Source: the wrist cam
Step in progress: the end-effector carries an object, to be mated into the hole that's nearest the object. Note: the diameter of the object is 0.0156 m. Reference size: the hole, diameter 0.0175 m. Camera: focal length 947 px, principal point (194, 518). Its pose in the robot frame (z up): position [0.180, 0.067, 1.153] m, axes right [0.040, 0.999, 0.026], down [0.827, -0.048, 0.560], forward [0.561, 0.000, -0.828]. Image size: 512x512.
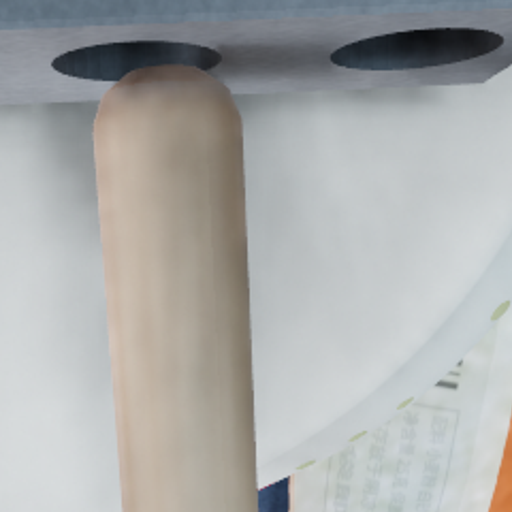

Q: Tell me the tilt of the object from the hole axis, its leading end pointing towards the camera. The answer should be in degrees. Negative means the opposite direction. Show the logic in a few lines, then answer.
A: If it were straight, the object would be seen about 78° from end-on
It's seen about 79° from end-on
Its tail end leans 79 - 78 = 1° further from the camera, so its leading end points nearer to the camera
Final answer: 1

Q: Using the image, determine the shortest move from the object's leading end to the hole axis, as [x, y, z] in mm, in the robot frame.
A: [0.1, -2.8, -0.1]

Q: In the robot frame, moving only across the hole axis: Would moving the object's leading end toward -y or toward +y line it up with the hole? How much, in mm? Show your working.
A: Move to the right ≈ -2.8 mm, along [0.01, 1.00, -0.02]
Move further from the camera ≈ 0.2 mm, along [0.35, -0.02, -0.94]
y: -2.8 × 1.0 + 0.2 × -0.02 = -2.8 mm
Final answer: -y, 2.8 mm

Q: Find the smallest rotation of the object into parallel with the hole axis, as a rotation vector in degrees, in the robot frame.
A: [0, 0, -1]

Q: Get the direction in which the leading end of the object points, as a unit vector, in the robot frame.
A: [-0.94, -0.01, -0.35]
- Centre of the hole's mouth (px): (137, 63)
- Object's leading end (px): (164, 73)
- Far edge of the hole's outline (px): (139, 81)
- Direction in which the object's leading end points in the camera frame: [-0.06, -0.97, -0.24]
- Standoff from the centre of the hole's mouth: 1.2 mm
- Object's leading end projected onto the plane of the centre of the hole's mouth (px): (163, 61)
